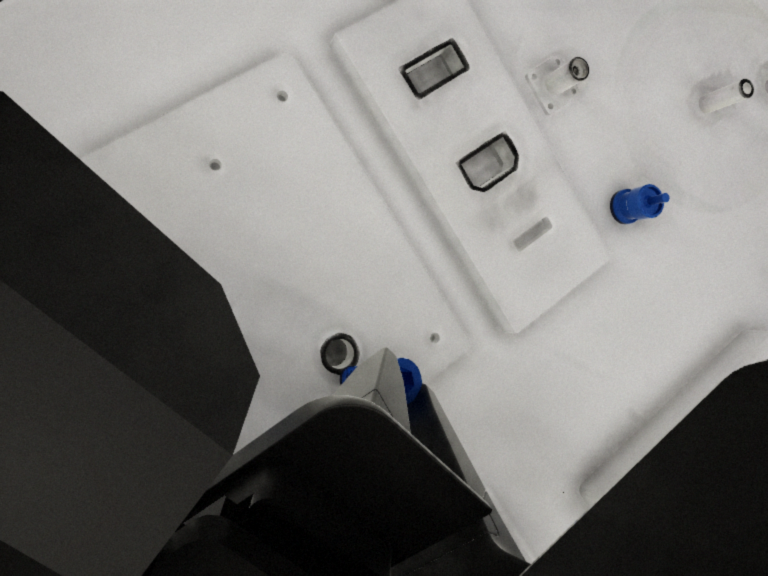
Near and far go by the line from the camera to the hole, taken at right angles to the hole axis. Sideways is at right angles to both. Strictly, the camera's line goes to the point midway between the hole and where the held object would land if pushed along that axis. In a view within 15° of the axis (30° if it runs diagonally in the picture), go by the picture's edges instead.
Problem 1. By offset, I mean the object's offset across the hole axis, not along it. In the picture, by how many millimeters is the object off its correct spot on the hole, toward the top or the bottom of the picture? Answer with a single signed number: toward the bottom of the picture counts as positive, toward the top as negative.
+6.1 mm
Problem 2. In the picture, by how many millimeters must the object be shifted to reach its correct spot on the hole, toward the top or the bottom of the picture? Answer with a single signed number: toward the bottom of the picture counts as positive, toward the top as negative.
-6.1 mm
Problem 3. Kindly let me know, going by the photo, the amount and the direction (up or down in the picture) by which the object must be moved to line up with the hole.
Up, 6.1 mm
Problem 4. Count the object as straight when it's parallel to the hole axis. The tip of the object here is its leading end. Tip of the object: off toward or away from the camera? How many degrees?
Toward, 12°
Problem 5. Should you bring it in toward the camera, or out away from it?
In toward the camera
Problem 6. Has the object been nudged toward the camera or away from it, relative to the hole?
Away from it
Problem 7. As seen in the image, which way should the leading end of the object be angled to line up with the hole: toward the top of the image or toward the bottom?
top
